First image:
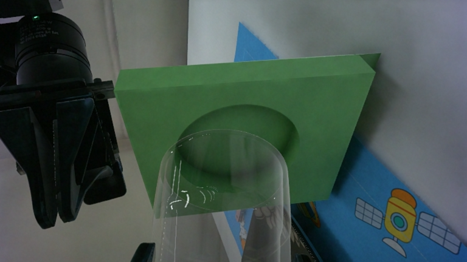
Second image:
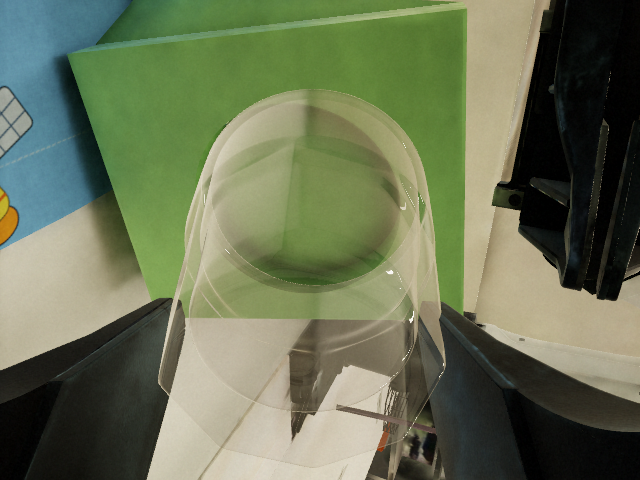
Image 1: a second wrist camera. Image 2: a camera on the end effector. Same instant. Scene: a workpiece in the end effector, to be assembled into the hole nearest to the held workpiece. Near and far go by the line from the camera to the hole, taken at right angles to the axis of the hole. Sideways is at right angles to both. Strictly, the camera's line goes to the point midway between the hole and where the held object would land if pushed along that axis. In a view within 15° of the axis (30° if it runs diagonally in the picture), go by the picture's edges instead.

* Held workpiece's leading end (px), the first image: [224, 176]
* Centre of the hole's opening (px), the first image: [238, 154]
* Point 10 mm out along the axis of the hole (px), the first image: [240, 165]
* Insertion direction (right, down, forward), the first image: [-0.13, -0.66, 0.74]
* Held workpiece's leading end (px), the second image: [314, 200]
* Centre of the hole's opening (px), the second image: [295, 207]
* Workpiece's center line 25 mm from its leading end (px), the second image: [311, 232]
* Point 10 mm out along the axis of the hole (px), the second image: [289, 218]
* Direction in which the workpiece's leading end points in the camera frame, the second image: [0.03, -0.51, 0.86]
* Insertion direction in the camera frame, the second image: [0.17, -0.49, 0.85]
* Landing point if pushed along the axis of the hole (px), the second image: [318, 188]
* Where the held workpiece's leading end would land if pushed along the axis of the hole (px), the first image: [222, 164]
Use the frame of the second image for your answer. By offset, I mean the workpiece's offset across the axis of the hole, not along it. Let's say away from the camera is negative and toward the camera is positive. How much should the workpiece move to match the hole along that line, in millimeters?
-12.3 mm
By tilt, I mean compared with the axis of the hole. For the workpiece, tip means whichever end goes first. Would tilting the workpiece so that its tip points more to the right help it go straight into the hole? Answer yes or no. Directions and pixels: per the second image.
yes
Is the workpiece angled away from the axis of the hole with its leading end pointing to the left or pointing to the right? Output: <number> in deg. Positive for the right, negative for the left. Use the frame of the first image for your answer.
8.0
